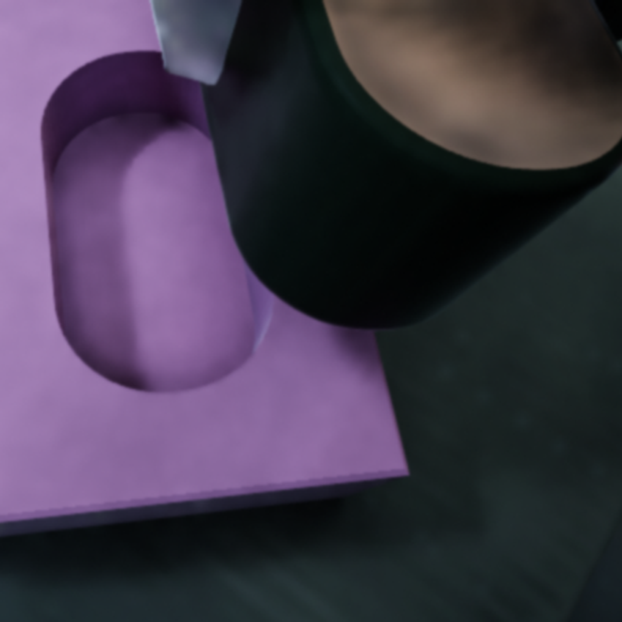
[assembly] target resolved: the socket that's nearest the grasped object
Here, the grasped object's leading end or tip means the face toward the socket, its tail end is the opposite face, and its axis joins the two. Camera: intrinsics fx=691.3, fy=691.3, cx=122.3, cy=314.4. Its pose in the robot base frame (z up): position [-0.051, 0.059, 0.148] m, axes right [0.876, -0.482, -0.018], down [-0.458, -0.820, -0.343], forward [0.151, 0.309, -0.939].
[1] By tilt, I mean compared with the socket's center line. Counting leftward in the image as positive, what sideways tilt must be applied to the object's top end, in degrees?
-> 8°
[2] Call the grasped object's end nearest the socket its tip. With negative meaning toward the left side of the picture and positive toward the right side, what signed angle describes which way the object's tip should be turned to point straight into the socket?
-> +8°
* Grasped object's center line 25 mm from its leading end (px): (397, 3)
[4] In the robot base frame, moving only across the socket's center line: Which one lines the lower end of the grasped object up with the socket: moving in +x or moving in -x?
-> -x
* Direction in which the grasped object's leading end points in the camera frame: [-0.15, 0.44, 0.89]
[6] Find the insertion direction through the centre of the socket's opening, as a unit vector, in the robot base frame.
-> [0.00, 0.00, -1.00]
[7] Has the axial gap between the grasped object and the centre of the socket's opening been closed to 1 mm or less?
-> No
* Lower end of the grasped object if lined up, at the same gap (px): (154, 147)
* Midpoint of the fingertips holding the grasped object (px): (334, 77)
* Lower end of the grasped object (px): (318, 137)
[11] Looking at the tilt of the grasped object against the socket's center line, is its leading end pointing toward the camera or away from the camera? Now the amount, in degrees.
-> Toward, 9°
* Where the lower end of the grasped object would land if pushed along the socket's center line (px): (293, 196)
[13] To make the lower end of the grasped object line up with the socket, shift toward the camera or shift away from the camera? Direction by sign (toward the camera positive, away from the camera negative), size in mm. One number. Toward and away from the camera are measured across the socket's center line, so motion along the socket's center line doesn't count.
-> 8.0
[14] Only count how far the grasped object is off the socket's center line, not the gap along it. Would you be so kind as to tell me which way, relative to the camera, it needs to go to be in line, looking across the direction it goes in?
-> Toward the camera
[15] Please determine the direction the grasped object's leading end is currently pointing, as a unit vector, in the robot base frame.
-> [-0.20, -0.02, -0.98]
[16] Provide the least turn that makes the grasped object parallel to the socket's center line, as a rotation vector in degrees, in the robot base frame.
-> [1, -11, 0]
